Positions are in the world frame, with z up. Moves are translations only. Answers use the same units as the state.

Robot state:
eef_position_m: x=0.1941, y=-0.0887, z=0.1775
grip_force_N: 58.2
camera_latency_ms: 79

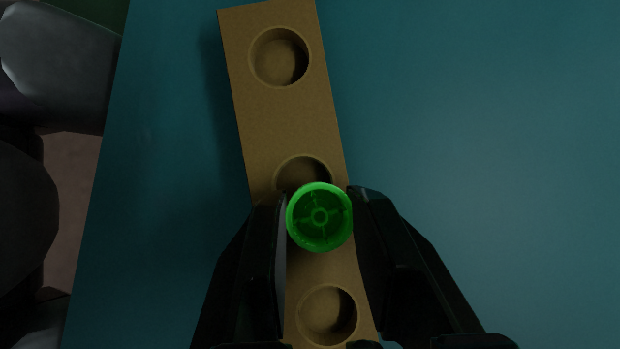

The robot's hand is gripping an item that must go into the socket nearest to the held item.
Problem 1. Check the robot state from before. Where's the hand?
x=0.1941, y=-0.0887, z=0.1775

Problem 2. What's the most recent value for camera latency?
79 ms
